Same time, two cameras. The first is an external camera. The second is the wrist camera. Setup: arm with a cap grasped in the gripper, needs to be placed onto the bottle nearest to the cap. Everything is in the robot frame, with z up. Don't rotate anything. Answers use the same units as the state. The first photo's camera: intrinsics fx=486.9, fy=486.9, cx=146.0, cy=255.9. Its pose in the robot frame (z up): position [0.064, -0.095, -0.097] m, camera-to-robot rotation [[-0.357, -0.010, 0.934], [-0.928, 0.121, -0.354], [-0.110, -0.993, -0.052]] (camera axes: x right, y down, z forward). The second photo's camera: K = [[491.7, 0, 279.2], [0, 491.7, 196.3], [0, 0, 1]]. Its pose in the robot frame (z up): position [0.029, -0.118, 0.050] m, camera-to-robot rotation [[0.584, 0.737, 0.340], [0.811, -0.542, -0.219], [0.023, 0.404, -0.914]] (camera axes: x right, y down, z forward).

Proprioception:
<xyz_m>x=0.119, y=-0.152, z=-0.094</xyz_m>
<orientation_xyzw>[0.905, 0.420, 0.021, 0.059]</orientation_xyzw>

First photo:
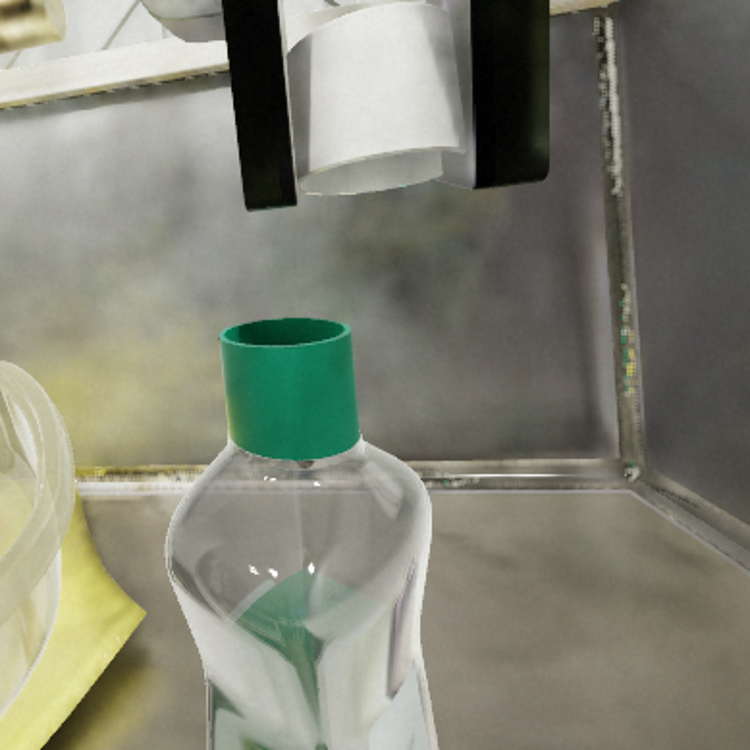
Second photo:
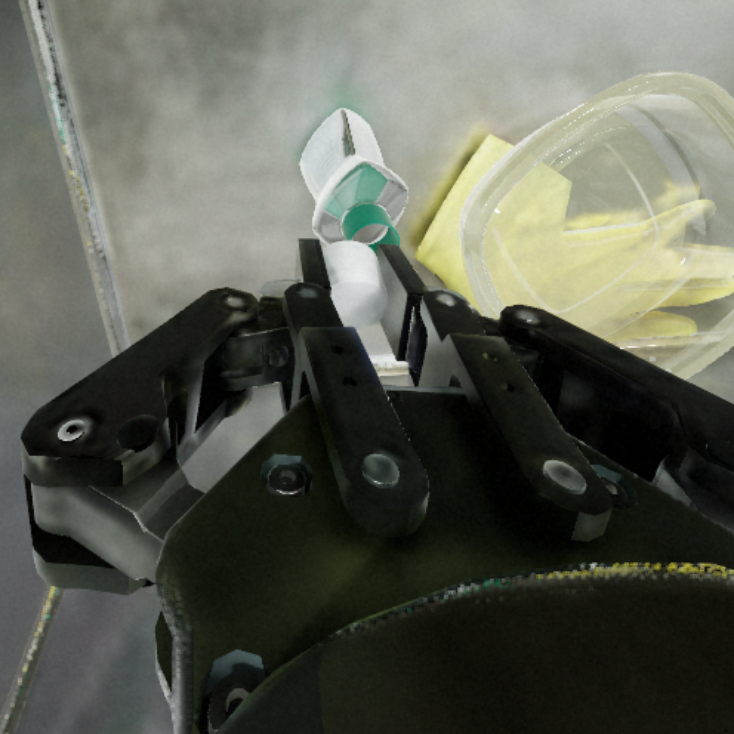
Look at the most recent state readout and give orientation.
[0.905, 0.420, 0.021, 0.059]

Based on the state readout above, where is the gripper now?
x=0.119, y=-0.152, z=-0.094

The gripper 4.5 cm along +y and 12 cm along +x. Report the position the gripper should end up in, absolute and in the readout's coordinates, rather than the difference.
x=0.239, y=-0.107, z=-0.094

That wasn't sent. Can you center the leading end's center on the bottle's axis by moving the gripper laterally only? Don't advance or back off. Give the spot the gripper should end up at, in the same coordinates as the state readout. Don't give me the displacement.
x=0.131, y=-0.142, z=-0.094
